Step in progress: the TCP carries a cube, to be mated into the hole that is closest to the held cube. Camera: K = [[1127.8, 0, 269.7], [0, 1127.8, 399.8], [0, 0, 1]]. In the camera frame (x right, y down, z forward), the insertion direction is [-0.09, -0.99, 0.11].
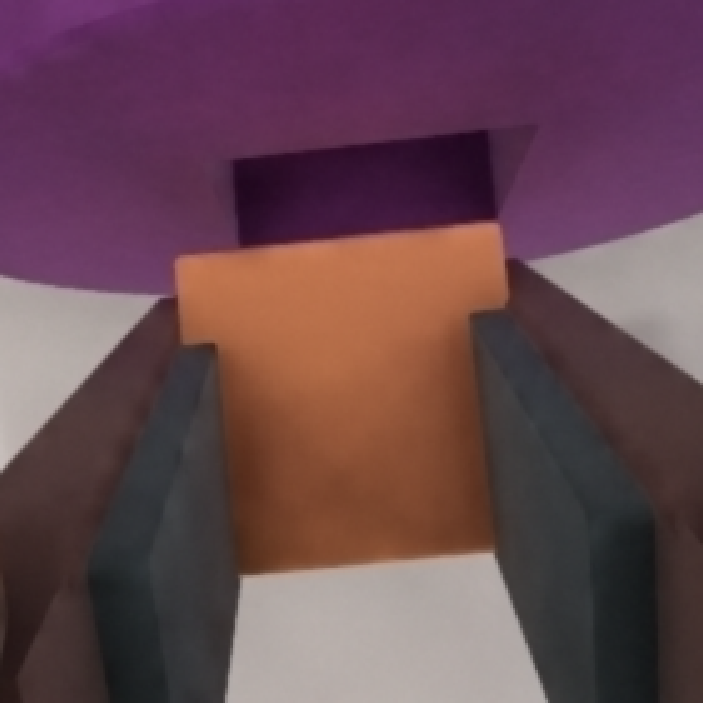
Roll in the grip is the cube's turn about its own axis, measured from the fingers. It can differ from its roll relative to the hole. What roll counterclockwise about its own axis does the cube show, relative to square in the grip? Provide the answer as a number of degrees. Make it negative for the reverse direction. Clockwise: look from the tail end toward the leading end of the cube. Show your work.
Across its leading end, its midline runs from [193, 290] to [477, 259]
Square in the fingers, that would run from [194, 290] to [478, 258]
So it's rolled about 2° clockwise
Final answer: -2

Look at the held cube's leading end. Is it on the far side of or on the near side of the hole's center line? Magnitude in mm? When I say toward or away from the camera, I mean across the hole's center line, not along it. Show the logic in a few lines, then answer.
Leading end at [335, 275], hole at [368, 194]
Gap along the axis ≈ 8.8 mm
Pushed straight in, it lands at [326, 187]
Its miss has a component of 12.1 px to the near side
Scale that way ≈ 2.86 px/mm
Offset = 12.1 / 2.86 = 4.2 mm
Final answer: 4.2 mm to the near side

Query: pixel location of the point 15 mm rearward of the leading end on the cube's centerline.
[351, 428]

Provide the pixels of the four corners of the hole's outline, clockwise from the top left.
[200, 163], [540, 123], [497, 218], [239, 247]

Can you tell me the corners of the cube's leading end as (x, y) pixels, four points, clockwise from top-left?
[172, 255], [501, 219], [459, 290], [209, 316]

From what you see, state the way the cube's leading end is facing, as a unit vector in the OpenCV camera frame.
[-0.10, -0.99, 0.10]

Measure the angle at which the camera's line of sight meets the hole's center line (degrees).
74

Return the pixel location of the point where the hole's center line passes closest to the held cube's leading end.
[376, 279]

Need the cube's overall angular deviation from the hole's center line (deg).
0
